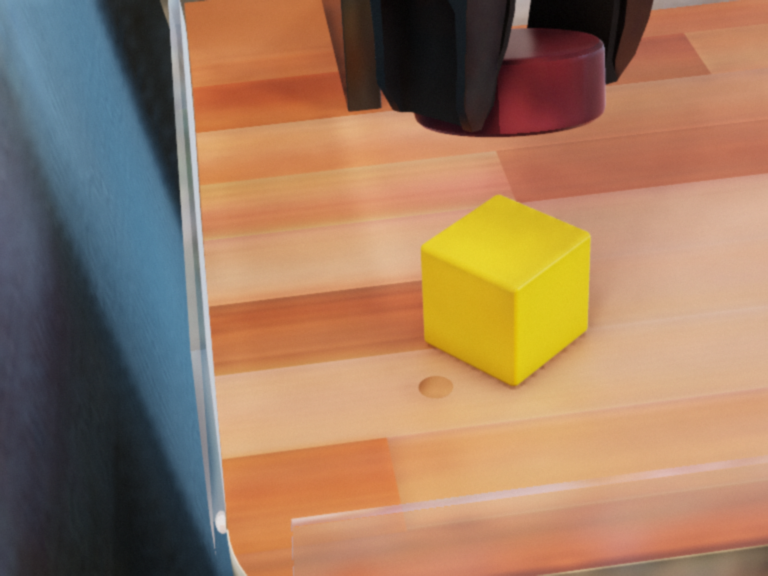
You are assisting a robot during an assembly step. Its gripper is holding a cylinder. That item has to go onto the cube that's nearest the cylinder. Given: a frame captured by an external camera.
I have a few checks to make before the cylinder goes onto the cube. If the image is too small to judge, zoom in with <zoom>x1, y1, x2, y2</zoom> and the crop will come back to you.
<zoom>380, 10, 740, 370</zoom>
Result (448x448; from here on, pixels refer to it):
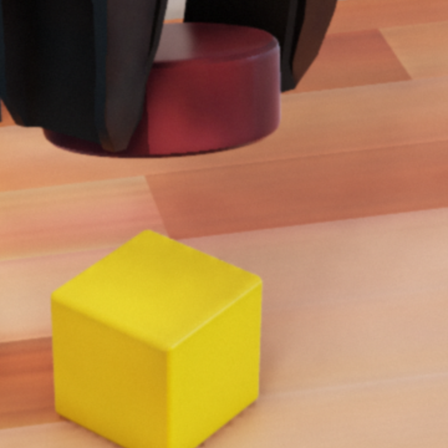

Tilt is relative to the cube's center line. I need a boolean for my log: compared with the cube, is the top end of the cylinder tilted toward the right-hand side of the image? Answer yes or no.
no

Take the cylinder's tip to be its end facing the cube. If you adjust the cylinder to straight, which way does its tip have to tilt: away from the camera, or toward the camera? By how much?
Away from the camera, 17 degrees

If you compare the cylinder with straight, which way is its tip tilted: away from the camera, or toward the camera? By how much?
Toward the camera, 17 degrees

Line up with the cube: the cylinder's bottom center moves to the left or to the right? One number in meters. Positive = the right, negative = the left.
-0.0011

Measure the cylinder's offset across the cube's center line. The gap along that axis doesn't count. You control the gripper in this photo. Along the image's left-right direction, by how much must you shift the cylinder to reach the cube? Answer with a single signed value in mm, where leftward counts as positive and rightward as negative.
+1.1 mm

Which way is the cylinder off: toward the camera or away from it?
Toward the camera, 1.8 mm.

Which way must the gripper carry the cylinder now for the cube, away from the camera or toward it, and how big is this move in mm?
Away from the camera, 1.8 mm.

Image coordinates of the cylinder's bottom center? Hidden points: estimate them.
(161, 133)

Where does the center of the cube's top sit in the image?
(156, 284)

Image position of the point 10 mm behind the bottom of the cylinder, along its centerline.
(159, 78)

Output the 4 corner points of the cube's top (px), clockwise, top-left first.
(47, 291), (145, 225), (264, 276), (166, 347)

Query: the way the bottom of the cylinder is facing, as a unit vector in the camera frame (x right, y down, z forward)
[0.06, 0.95, 0.31]

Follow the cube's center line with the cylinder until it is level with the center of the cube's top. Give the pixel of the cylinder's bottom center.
(161, 289)

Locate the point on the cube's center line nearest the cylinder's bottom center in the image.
(155, 129)
